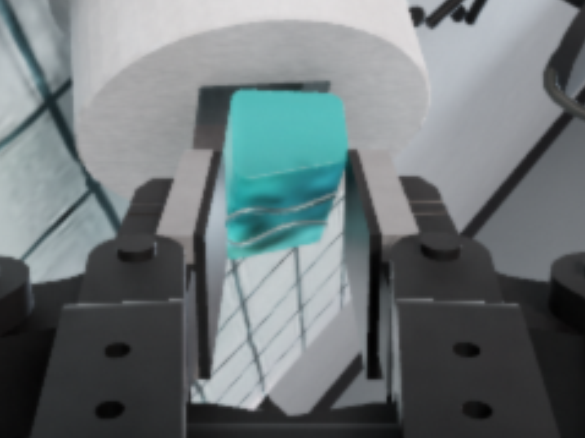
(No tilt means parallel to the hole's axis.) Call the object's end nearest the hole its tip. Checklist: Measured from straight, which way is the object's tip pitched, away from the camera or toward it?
The tip is pitched 4° away from the camera.

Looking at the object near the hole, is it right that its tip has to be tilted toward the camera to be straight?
Yes

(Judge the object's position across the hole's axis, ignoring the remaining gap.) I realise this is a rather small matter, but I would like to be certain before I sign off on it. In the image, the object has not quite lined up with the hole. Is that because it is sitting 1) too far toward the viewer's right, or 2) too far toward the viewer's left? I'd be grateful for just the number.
1

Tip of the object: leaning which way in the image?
Right

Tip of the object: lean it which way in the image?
Left

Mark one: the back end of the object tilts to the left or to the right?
left

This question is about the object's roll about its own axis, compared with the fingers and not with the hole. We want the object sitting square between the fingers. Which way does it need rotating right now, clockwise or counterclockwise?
It needs rotating counterclockwise, by 8°.

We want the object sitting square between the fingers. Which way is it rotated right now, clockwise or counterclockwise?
Right now it's rotated clockwise, by 8°.

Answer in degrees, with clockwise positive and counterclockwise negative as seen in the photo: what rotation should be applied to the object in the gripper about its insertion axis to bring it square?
-8°
